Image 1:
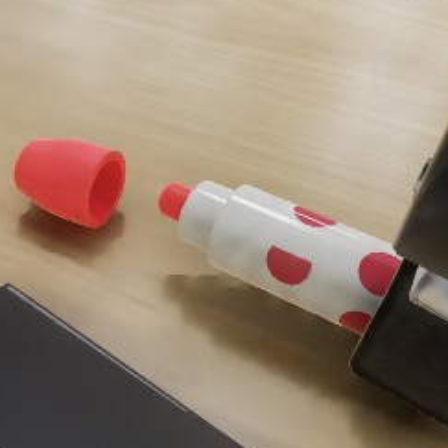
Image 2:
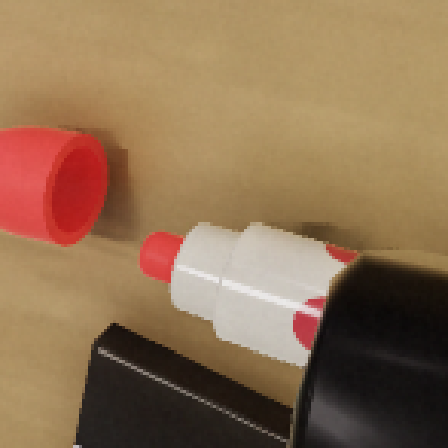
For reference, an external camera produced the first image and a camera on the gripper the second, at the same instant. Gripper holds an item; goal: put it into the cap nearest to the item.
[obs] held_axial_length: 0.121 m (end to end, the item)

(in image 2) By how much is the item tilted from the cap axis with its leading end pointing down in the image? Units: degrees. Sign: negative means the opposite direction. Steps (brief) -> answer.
Leading end at (145, 250)
20 mm back along its center line: (271, 290)
If it were straight, that would be at (270, 277)
The difference has a component of 13.0 px down in the image
At about 7.33 px/mm, that's 13.0 / 7.33 = 1.8 mm
Its tail end leans asin(1.8 / 20) = 5° that way, so its leading end points up in the image
So: -5

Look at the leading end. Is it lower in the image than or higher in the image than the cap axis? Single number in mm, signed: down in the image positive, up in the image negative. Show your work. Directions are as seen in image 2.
Leading end at (145, 250), cap at (76, 189)
Gap along the axis ≈ 15.7 mm
Pushed straight in, it lands at (55, 231)
Its miss has a component of 45.0 px down in the image
Scale that way ≈ 6.66 px/mm
Offset = 45.0 / 6.66 = 6.8 mm
So: 6.8

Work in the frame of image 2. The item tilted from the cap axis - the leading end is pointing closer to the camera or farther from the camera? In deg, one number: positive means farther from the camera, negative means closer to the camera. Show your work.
If it were straight, the item would be seen about 62° from end-on
It's seen about 67° from end-on
Its tail end leans 67 - 62 = 5° farther from the camera, so its leading end points closer to the camera
So: -5

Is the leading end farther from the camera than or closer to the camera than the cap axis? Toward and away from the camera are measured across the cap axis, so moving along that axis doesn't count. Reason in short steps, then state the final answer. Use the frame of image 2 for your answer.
Image 2: leading end at (145, 250), cap at (76, 189)
Image 1: leading end at (164, 196), cap at (105, 189)
Let g be the gap along the axis, d the offset away from image 2's camera, and s the offset downward in image 2
s ≈ 6.8 mm
In image 2 it looks 11.6 mm out along the axis: 0.85 g + 0.53 d - 0.01 s = 11.6
In image 1 it looks -2.3 mm across the axis (down is positive): 0.99 d + 0.1 s = -2.3
Solving: g = 15.6 mm, d = -3.0 mm
So: Closer
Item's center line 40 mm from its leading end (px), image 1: (349, 277)
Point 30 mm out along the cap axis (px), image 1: (234, 231)
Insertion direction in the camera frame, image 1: [-0.93, -0.28, 0.22]
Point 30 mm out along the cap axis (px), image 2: (251, 223)
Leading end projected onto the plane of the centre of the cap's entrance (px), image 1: (95, 174)

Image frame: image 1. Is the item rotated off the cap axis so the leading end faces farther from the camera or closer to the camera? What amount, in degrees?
Farther, 5°

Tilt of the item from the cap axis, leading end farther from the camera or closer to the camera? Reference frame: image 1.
Farther
